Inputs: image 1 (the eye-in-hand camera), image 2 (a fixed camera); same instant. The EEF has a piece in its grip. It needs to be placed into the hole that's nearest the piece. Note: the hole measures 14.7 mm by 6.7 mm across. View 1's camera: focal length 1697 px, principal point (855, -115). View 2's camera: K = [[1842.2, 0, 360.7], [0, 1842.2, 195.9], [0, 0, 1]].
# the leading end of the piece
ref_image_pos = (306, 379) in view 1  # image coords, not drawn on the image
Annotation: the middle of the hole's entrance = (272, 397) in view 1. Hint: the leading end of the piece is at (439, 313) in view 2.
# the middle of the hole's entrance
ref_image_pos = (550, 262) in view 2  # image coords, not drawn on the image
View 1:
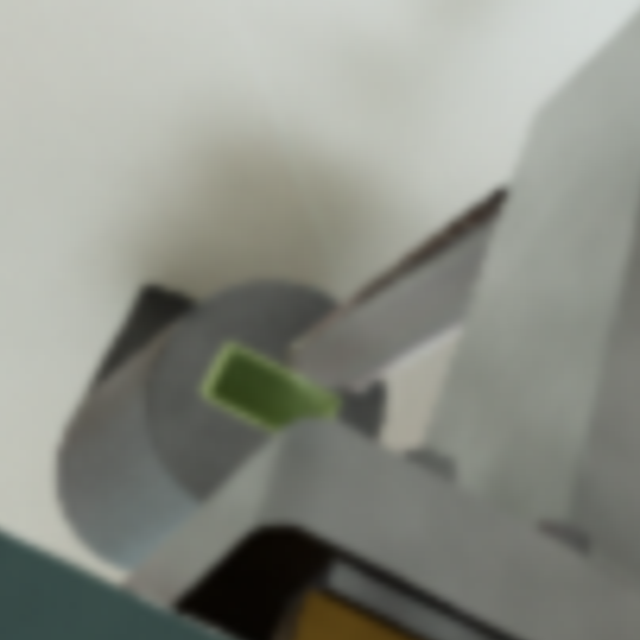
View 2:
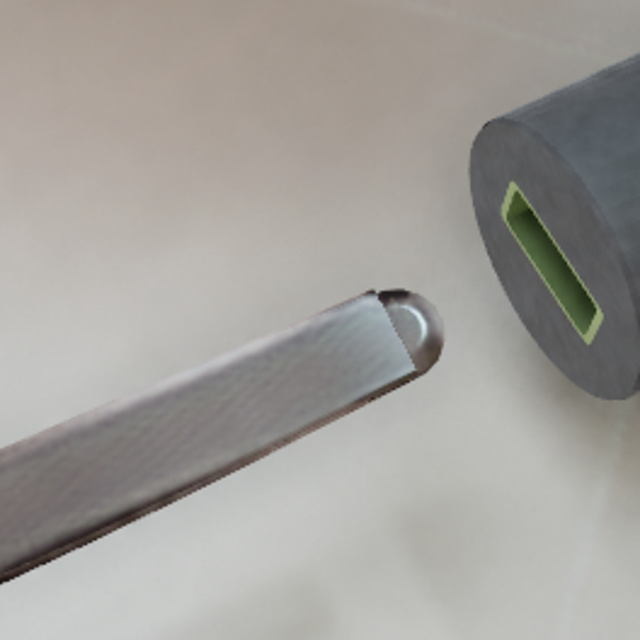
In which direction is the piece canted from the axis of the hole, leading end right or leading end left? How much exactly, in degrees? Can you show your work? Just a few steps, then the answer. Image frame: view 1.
Leading end at (306, 379)
30 mm back along its center line: (431, 293)
If it were straight, that would be at (403, 318)
The difference has a component of 25.2 px right
At about 8.84 px/mm, that's 25.2 / 8.84 = 2.9 mm
Its back end leans asin(2.9 / 30) = 6° that way, so its leading end points left
Answer: Left, 6 degrees
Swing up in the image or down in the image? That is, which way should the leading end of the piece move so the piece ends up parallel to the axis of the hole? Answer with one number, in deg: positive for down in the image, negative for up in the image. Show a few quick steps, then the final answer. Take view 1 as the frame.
Leading end at (306, 379)
30 mm back along its center line: (431, 293)
If it were straight, that would be at (403, 318)
The difference has a component of 31.1 px up in the image
At about 9.14 px/mm, that's 31.1 / 9.14 = 3.4 mm
Its back end leans asin(3.4 / 30) = 7° that way, so its leading end points down in the image
Answer: -7
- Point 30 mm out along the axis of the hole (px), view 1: (361, 341)
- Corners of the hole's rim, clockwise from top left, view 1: (232, 346), (335, 398), (312, 447), (206, 395)
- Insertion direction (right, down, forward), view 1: [-0.57, 0.42, 0.70]
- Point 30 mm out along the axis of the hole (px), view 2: (279, 395)
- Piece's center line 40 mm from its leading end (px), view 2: (49, 499)
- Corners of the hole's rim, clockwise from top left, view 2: (516, 187), (598, 309), (584, 338), (505, 219)
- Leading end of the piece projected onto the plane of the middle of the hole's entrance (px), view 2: (550, 258)
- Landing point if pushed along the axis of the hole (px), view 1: (271, 401)
